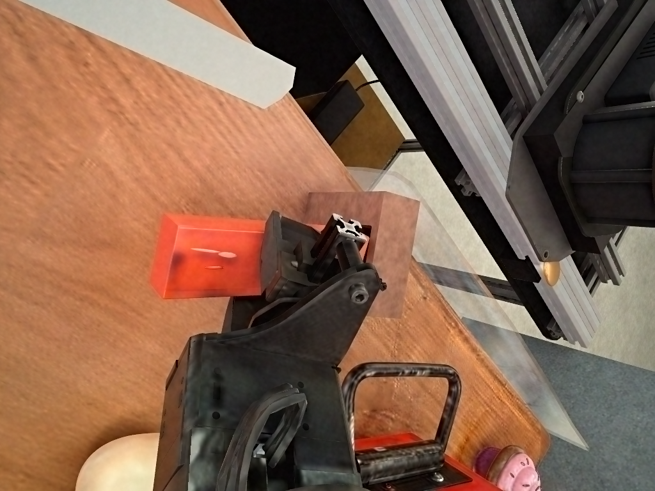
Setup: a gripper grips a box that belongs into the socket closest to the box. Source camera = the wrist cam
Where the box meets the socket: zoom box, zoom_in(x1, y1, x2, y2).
zoom_in(120, 80, 430, 390)
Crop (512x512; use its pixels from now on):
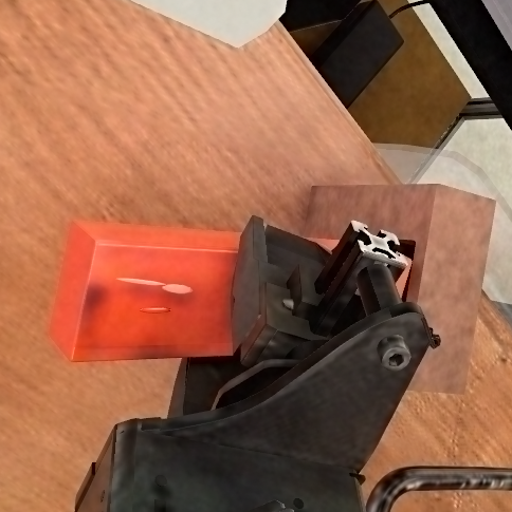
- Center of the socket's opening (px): (388, 290)
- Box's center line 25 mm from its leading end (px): (318, 293)
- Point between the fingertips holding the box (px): (258, 287)
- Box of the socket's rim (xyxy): [361, 237, 416, 347]
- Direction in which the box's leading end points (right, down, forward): [0.75, 0.05, 0.66]
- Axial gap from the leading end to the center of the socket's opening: 2.6 mm
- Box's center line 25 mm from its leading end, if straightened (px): (313, 284)
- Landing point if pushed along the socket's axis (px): (391, 297)
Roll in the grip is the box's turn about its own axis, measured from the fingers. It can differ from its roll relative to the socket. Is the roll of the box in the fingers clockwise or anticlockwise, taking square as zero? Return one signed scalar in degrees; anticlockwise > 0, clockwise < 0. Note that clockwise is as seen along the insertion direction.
20
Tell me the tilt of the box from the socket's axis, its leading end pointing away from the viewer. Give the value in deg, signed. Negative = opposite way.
6
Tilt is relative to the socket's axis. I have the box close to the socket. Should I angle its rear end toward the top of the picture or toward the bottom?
Top
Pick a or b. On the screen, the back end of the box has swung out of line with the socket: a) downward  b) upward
a
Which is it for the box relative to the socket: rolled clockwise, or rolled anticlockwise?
Clockwise
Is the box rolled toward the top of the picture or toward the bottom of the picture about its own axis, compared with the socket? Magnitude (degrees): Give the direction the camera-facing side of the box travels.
Down, 16°
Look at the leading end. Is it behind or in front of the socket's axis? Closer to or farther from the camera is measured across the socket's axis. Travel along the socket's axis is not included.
In front
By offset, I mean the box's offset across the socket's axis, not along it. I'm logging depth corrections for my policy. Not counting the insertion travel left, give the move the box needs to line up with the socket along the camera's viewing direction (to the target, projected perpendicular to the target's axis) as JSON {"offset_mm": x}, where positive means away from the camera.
{"offset_mm": 2.1}
